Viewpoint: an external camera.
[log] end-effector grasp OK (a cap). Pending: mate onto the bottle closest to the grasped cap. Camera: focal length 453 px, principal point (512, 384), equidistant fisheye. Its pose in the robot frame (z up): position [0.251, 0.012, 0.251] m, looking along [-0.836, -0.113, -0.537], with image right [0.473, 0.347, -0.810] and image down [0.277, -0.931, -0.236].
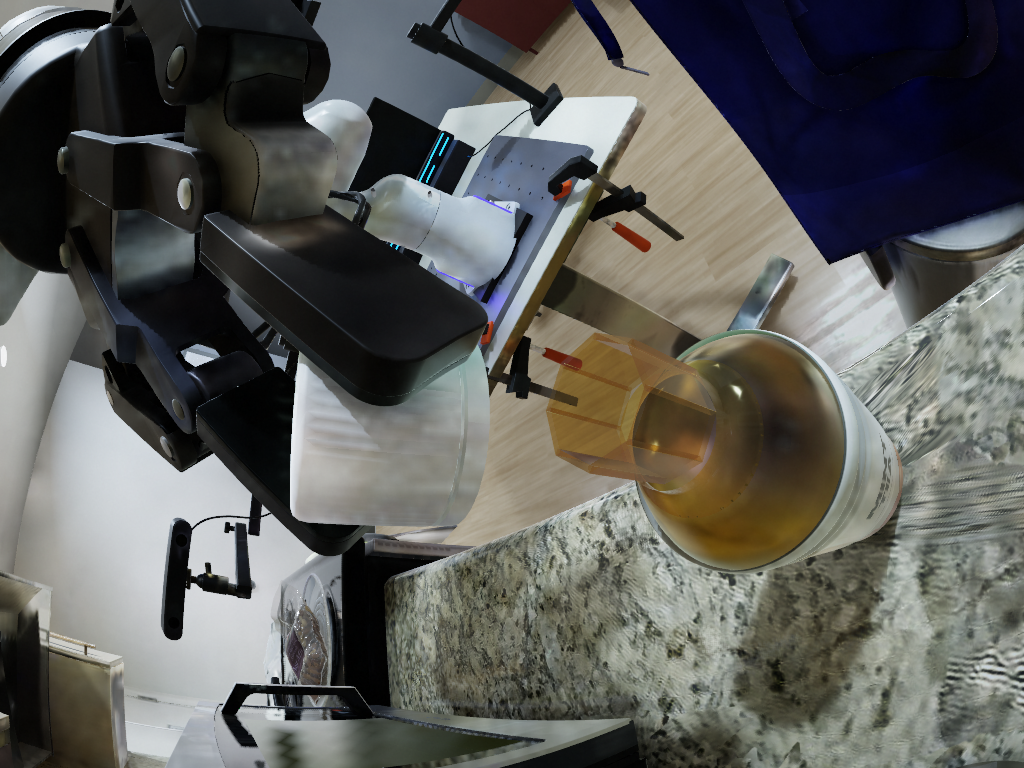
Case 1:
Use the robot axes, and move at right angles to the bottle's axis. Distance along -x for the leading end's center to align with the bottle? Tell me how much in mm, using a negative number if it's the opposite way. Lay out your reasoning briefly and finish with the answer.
Move toward the bottom of the picture ≈ -10.7 mm, along [0.20, -0.98, 0.00]
Move to the far side ≈ -5.0 mm, along [-0.98, -0.20, 0.00]
x: -10.7 × 0.2 + -5.0 × -0.98 = 2.8 mm
Answer: -2.8

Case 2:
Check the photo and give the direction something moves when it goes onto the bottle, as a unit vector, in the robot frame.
[0.00, 0.00, -1.00]

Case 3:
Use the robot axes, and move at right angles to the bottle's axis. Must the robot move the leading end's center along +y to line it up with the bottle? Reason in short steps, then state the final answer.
Move toward the bottom of the picture ≈ -10.7 mm, along [0.20, -0.98, 0.00]
Move to the far side ≈ -5.0 mm, along [-0.98, -0.20, 0.00]
y: -10.7 × -0.98 + -5.0 × -0.2 = 11.5 mm
Answer: yes

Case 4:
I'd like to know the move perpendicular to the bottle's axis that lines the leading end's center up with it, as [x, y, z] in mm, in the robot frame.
[2.8, 11.5, 0.0]

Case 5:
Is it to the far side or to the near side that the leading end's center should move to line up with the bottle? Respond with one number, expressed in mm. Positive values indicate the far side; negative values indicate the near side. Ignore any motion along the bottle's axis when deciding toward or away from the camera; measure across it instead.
-5.0

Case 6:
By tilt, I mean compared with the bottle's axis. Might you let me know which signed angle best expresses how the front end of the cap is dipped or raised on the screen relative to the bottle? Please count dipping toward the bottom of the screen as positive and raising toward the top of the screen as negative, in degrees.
-9°

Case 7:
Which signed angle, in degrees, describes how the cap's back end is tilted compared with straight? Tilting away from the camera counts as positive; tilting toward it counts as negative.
+5°

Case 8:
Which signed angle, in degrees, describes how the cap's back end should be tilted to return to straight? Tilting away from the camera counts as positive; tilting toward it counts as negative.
-5°

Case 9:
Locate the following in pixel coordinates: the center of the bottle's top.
(592, 400)

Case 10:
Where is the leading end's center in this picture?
(449, 428)

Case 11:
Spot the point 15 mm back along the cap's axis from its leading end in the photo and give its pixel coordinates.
(357, 421)

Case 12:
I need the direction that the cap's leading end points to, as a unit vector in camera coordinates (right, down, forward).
[0.88, 0.10, 0.46]

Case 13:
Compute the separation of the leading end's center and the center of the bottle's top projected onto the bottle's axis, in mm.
24.2

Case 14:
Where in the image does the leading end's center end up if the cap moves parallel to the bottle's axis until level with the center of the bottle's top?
(561, 451)

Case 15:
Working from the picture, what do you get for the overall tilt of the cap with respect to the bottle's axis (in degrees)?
10

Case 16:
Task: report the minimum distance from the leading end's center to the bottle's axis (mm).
11.8
